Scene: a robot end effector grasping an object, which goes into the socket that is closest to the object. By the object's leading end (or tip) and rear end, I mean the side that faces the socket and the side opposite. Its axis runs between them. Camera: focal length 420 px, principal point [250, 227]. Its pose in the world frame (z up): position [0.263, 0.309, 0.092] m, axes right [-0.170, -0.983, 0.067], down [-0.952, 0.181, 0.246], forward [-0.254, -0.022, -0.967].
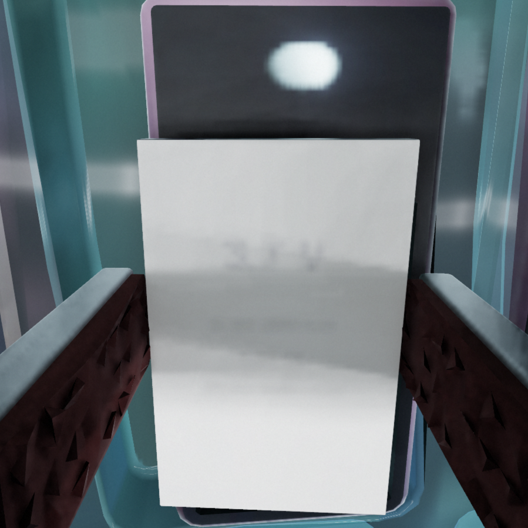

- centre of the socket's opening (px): [297, 370]
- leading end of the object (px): [273, 333]
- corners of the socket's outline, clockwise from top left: [177, 201], [420, 196], [391, 503], [193, 516]
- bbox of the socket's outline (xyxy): [177, 196, 420, 516]
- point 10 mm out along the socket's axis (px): [307, 402]
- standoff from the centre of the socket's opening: 0.68 cm
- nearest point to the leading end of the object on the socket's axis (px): [303, 391]
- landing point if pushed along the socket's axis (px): [269, 315]

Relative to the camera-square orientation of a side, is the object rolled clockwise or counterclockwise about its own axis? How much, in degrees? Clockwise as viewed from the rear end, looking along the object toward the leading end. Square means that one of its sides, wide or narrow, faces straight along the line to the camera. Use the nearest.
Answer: 1° clockwise

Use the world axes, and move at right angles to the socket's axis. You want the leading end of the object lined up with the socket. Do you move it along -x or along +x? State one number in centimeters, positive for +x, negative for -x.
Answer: -1.28

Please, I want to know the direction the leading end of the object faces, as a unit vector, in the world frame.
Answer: [-0.03, -0.11, -0.99]

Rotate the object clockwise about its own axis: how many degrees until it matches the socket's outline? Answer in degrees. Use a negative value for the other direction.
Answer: 0

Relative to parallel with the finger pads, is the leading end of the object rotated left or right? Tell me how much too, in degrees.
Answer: 0°

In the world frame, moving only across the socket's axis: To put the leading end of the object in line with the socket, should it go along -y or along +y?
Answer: -y

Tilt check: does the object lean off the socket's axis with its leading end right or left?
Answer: right

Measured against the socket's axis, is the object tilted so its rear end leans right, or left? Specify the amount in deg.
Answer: 6° left

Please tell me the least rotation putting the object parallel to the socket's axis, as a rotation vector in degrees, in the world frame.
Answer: [6, -2, 0]

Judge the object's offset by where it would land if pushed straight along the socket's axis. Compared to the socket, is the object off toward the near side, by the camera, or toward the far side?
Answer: Toward the near side, 13.1 mm.

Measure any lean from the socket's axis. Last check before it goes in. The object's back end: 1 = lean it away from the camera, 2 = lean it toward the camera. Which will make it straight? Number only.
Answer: 1

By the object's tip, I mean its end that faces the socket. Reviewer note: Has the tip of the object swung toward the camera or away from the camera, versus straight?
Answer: The tip has swung 2° away from the camera.
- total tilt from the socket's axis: 7°
